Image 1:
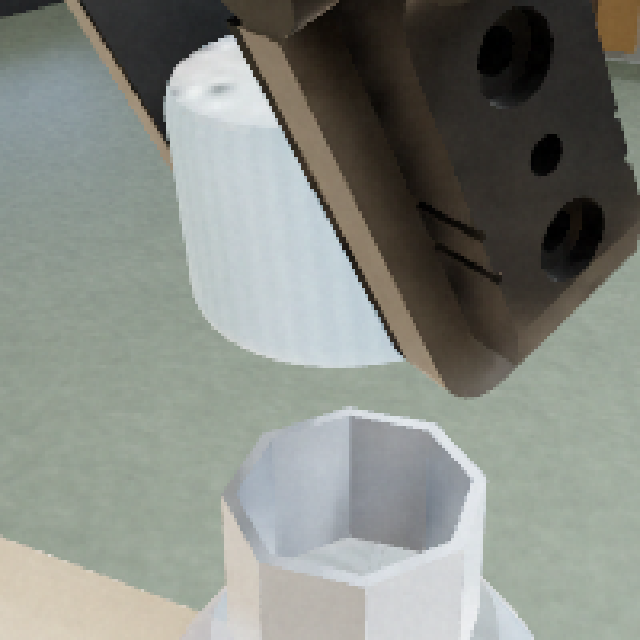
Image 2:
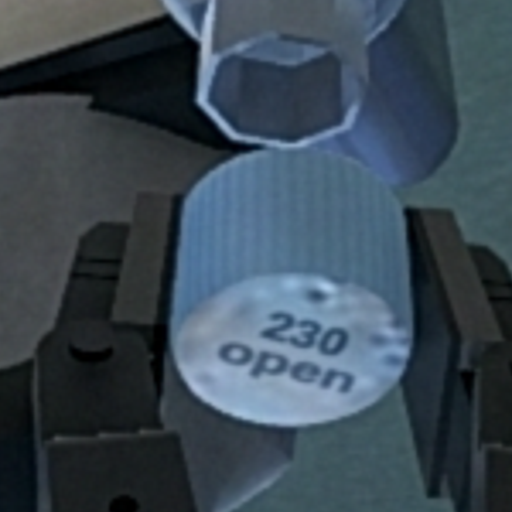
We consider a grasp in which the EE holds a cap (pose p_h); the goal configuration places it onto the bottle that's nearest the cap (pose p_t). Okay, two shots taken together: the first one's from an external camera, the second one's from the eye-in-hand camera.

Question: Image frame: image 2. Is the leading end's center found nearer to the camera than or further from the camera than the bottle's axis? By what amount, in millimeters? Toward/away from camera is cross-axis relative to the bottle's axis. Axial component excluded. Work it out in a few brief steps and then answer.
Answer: Image 2: leading end at [291, 228], bottle at [282, 93]
Image 1: leading end at [363, 266], bottle at [356, 486]
Let g be the gap along the axis, d the offset away from image 2's camera, and s the offset to the right in image 2
s ≈ 1.6 mm
In image 2 it looks 20.0 mm out along the axis: 0.74 g + 0.68 d = 20.0
In image 1 it looks 0.7 mm across the axis (right is positive): 0.76 d - 0.65 s = 0.7
Solving: g = 24.9 mm, d = 2.3 mm
Final answer: further, 2.3 mm
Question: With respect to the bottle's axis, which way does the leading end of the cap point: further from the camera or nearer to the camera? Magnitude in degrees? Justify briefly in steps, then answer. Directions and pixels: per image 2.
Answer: Leading end at [291, 228]
20 mm back along its center line: [292, 339]
If it were straight, that would be at [290, 350]
The difference has a component of 9.9 px nearer to the camera
At about 4.04 px/mm, that's 9.9 / 4.04 = 2.5 mm
Its back end leans asin(2.5 / 20) = 7° that way, so its leading end points further from the camera
Final answer: further, 7°
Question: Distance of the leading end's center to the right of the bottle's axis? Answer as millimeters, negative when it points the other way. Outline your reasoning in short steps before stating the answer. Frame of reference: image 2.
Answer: Leading end at [291, 228], bottle at [282, 93]
Gap along the axis ≈ 25.1 mm
Pushed straight on, it lands at [291, 102]
Its miss has a component of 9.7 px to the right
Scale that way ≈ 6.05 px/mm
Offset = 9.7 / 6.05 = 1.6 mm
Final answer: 1.6
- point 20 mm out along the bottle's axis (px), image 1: [356, 324]
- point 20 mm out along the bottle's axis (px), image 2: [281, 191]
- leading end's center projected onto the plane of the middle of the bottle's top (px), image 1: [362, 469]
